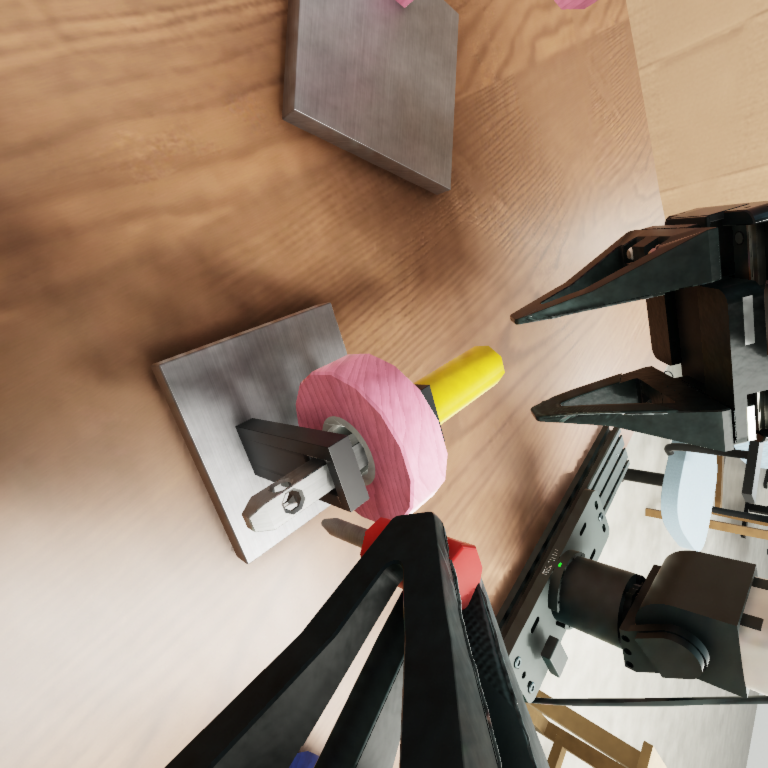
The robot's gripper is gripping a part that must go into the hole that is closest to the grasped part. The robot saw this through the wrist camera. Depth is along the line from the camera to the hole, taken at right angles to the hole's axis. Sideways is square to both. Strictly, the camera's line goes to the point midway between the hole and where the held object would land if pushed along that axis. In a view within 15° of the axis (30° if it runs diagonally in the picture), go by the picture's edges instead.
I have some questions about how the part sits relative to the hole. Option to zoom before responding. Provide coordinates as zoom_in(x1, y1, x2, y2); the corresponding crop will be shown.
zoom_in(260, 460, 390, 590)
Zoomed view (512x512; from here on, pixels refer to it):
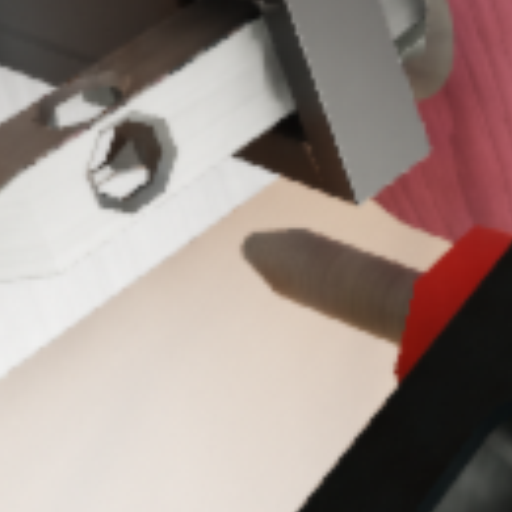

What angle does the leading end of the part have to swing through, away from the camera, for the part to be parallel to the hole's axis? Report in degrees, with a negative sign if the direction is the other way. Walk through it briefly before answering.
If it were straight, the part would be seen about 38° from end-on
It's seen about 39° from end-on
Its tail end leans 39 - 38 = 1° away from the camera, so its leading end points towards the camera
Answer: 1

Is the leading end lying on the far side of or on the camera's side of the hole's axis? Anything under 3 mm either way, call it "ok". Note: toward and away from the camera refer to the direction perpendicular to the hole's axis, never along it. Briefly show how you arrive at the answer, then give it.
Leading end at (251, 246), hole at (132, 161)
Gap along the axis ≈ 18.9 mm
Pushed straight in, it lands at (135, 193)
Its miss has a component of 16.5 px away from the camera
Scale that way ≈ 9.09 px/mm
Offset = 16.5 / 9.09 = 1.8 mm
Answer: ok

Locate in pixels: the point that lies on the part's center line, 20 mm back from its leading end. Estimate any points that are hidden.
(407, 307)

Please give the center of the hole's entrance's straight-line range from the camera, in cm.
16.9 cm

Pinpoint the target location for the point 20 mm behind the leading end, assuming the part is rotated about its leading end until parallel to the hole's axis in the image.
(401, 314)
